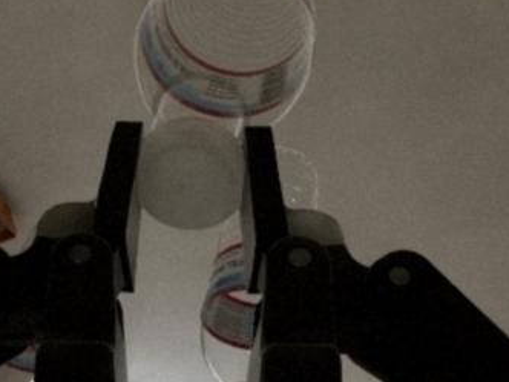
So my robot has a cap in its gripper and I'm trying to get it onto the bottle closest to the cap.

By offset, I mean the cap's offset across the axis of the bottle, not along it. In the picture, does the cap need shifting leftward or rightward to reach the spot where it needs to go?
It needs shifting leftward.
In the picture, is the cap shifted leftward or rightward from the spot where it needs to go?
It's shifted rightward.
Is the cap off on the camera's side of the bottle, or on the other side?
the other side
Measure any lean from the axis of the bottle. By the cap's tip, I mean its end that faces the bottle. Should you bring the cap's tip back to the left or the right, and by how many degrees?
The right, 7°
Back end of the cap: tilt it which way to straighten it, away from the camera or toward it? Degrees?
Away from the camera, 15°
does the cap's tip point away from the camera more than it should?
yes
